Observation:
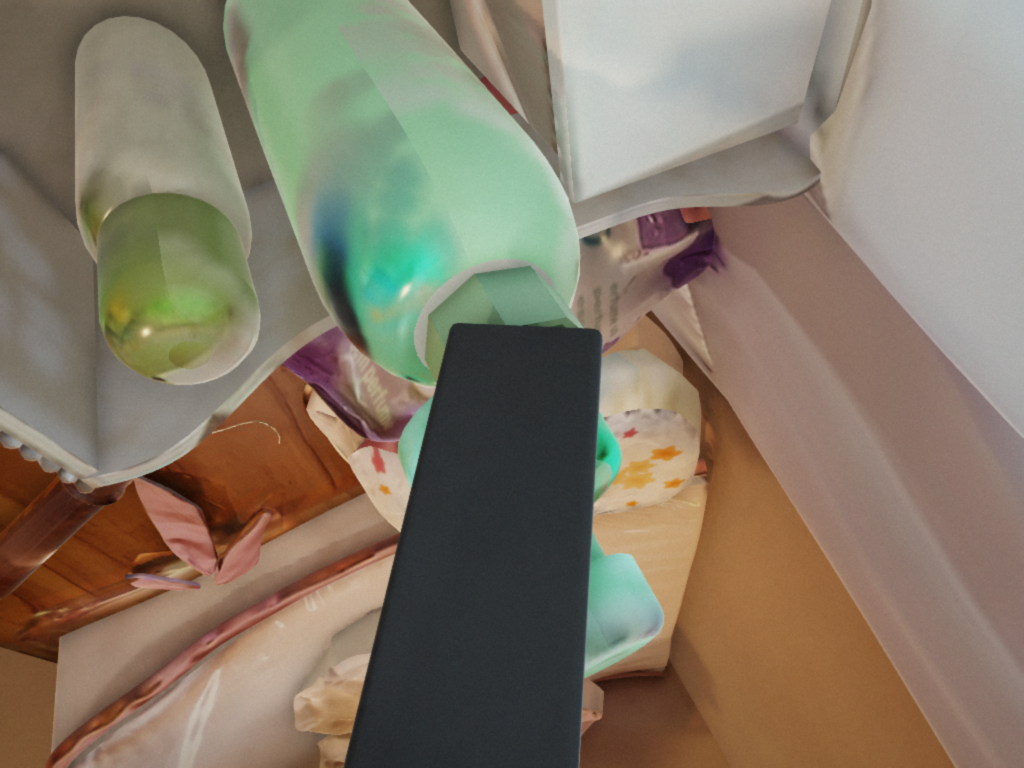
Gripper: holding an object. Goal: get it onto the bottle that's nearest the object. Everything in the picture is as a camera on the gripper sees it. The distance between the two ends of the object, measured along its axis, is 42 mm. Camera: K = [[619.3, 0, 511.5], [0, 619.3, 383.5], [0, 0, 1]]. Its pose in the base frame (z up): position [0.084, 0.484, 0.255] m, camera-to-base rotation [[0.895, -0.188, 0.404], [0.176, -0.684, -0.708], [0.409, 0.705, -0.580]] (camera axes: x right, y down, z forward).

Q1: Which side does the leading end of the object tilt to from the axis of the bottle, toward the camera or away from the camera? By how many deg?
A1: toward, 5 deg

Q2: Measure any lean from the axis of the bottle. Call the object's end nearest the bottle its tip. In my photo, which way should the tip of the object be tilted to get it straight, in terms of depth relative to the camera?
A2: Away from the camera

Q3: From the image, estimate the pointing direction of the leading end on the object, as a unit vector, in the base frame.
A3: [-0.02, 0.08, -1.00]

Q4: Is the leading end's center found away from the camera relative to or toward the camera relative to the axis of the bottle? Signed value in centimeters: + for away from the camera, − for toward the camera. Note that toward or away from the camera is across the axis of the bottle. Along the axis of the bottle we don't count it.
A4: 0.06

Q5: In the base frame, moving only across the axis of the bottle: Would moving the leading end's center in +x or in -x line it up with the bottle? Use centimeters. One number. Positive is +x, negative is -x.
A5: 0.75

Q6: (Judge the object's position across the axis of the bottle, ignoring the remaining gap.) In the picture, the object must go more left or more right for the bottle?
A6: More right

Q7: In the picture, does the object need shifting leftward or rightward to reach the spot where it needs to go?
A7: It needs shifting rightward.

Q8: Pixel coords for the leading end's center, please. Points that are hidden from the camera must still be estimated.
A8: [490, 420]

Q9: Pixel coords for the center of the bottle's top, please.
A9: [524, 378]

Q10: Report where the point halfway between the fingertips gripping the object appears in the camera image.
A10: [533, 417]

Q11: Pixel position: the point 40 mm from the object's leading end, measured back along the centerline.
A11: [602, 645]

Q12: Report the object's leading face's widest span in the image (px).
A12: 196 px

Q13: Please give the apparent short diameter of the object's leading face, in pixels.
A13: 95 px

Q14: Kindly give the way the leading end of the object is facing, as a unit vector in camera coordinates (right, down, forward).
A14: [-0.41, -0.75, 0.51]

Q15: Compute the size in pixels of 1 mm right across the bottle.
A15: 5.7

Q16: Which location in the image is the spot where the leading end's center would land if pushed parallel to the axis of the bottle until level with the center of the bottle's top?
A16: [481, 404]

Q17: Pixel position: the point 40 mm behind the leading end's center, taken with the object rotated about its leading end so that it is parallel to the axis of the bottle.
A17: [605, 639]

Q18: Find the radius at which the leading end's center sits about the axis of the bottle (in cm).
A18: 0.88 cm
